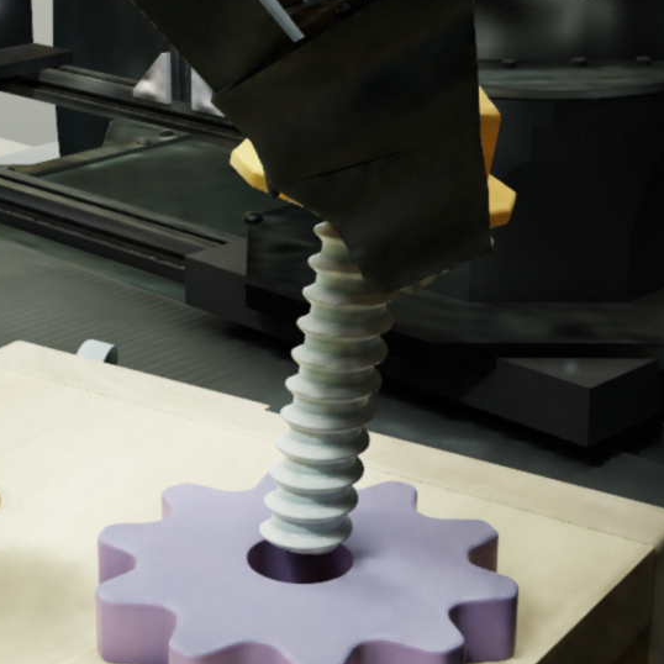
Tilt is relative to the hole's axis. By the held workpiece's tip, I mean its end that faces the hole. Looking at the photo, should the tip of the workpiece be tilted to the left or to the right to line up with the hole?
To the right.
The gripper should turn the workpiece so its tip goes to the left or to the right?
So the tip goes to the right.
